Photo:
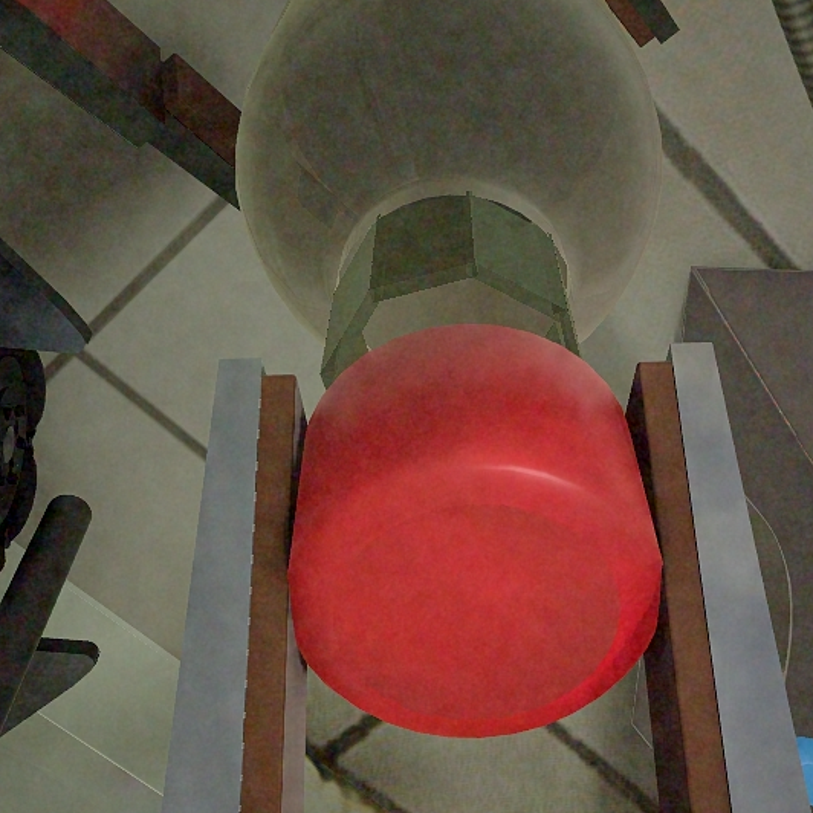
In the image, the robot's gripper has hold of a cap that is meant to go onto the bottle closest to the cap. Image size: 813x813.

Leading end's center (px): x=466, y=455
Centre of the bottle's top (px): x=457, y=389
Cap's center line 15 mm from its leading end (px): x=473, y=555
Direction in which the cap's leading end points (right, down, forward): [-0.04, -0.53, 0.85]
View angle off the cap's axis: 35°
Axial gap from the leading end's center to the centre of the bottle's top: 2 mm
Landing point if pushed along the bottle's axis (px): x=466, y=445
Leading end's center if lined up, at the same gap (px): x=457, y=398
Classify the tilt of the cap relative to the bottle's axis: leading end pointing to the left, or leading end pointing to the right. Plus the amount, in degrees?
1° left
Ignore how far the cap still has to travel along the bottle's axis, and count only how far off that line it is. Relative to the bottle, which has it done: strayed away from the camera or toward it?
away
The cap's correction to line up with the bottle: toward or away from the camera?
Toward
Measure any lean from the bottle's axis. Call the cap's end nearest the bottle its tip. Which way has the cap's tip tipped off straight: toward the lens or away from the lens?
Toward the lens, by 4°.
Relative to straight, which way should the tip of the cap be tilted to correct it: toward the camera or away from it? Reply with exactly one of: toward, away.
away
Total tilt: 4°
